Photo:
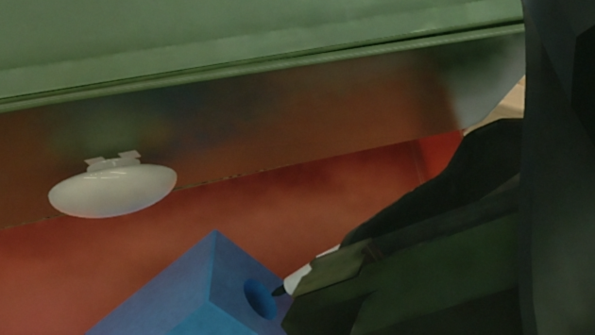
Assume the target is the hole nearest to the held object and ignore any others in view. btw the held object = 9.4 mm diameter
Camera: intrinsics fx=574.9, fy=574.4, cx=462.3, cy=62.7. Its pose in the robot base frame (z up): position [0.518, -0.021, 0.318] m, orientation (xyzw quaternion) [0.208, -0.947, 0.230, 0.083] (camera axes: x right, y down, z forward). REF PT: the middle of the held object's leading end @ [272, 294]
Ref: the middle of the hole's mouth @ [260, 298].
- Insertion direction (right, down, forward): [-0.78, 0.63, -0.03]
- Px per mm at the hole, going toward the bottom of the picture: 4.0
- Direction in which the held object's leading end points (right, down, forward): [-0.88, 0.46, 0.07]
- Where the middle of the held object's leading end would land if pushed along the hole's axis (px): [265, 300]

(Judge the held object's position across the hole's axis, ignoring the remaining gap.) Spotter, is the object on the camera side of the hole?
No

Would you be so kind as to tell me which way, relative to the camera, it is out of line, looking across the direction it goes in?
Away from the camera

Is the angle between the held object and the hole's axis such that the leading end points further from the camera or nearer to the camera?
Further

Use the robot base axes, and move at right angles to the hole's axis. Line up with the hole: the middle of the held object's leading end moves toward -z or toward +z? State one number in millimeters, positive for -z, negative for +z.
-1.5

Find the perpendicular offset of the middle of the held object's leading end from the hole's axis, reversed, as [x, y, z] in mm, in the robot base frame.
[1.2, 0.1, 1.5]

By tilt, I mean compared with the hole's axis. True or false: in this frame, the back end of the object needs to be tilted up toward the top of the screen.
True

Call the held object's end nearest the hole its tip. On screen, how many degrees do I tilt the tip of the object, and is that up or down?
12°, down

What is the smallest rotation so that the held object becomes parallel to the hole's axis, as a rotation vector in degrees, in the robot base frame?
[6, 3, 11]
